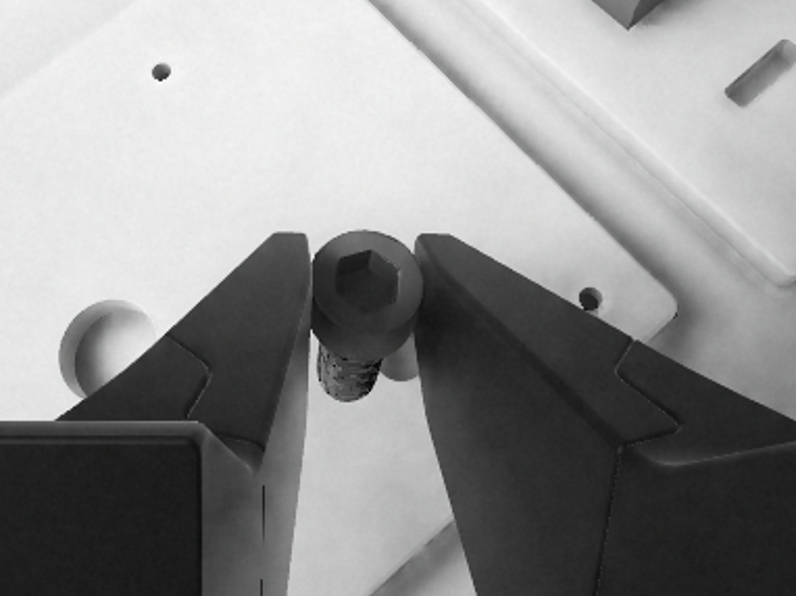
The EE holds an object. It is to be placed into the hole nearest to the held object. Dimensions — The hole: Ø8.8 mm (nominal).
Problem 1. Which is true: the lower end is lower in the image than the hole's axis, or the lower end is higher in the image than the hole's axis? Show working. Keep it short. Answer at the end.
Lower end at [346, 371], hole at [401, 352]
Gap along the axis ≈ 24.8 mm
Pushed straight in, it lands at [359, 396]
Its miss has a component of 43.4 px down in the image
Scale that way ≈ 6.41 px/mm
Offset = 43.4 / 6.41 = 6.8 mm
Answer: Lower
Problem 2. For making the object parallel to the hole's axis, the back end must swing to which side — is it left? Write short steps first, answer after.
Lower end at [346, 371]
20 mm back along its center line: [360, 309]
If it were straight, that would be at [331, 343]
The difference has a component of 28.8 px right
At about 8.57 px/mm, that's 28.8 / 8.57 = 3.4 mm
Its back end leans asin(3.4 / 20) = 10° that way, so its lower end points left
Answer: Yes
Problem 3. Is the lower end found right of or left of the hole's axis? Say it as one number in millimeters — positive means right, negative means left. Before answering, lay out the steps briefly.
Lower end at [346, 371], hole at [401, 352]
Gap along the axis ≈ 24.8 mm
Pushed straight in, it lands at [359, 396]
Its miss has a component of 43.5 px left
Scale that way ≈ 6.24 px/mm
Offset = 43.5 / 6.24 = 7.0 mm
Answer: -7.0
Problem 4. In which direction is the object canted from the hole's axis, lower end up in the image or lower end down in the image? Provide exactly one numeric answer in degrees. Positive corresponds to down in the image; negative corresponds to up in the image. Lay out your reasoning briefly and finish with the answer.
Lower end at [346, 371]
20 mm back along its center line: [360, 309]
If it were straight, that would be at [331, 343]
The difference has a component of 34.0 px up in the image
At about 8.65 px/mm, that's 34.0 / 8.65 = 3.9 mm
Its back end leans asin(3.9 / 20) = 11° that way, so its lower end points down in the image
Answer: 11
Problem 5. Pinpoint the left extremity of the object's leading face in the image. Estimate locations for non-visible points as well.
[315, 370]
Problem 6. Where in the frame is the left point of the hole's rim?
[373, 353]
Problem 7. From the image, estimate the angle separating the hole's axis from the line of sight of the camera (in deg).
10°
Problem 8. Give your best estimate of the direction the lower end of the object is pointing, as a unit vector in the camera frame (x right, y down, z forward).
[-0.04, 0.60, 0.80]
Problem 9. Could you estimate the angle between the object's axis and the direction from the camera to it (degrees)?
21°
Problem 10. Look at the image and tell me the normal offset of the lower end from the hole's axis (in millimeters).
9.7 mm
